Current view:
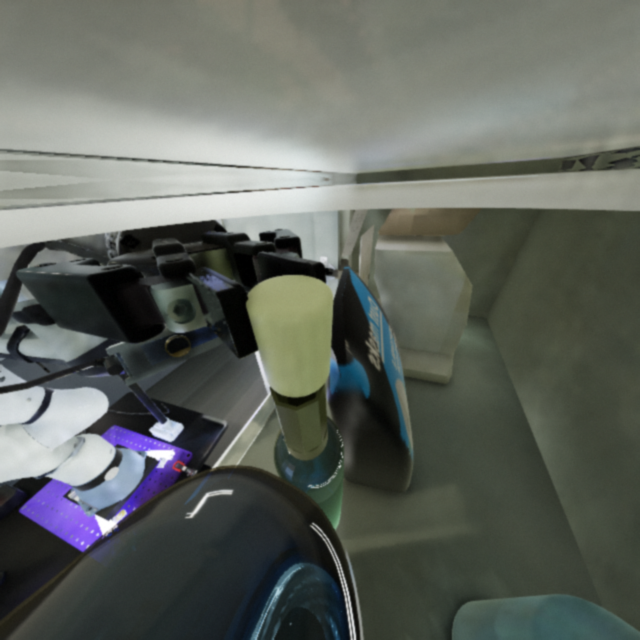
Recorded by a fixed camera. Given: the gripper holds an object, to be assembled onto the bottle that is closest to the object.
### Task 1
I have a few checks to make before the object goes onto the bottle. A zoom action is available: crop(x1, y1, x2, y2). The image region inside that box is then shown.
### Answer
crop(190, 270, 380, 460)
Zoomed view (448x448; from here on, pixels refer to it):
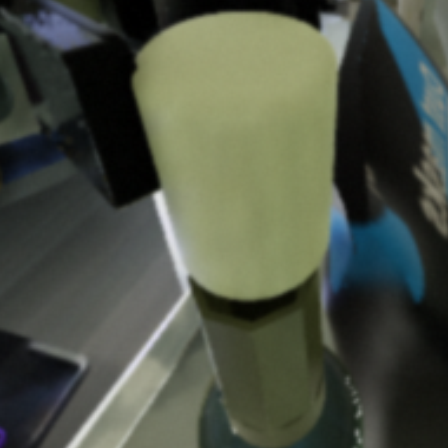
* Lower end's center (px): [255, 234]
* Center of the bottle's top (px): [252, 271]
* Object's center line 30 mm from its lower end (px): [241, 79]
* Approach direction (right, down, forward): [0.05, 0.83, 0.55]
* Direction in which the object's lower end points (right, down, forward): [-0.01, 0.80, 0.60]
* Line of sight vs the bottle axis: 40 degrees
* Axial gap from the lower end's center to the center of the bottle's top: 3 mm
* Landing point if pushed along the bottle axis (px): [257, 247]
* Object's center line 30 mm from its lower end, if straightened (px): [229, 73]

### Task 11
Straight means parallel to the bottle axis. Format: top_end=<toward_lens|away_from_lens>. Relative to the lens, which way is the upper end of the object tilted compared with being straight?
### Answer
top_end=toward_lens

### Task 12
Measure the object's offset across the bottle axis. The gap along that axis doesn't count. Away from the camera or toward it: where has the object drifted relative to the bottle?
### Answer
Away from it

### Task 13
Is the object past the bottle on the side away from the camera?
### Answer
Yes

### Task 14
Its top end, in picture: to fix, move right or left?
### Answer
left
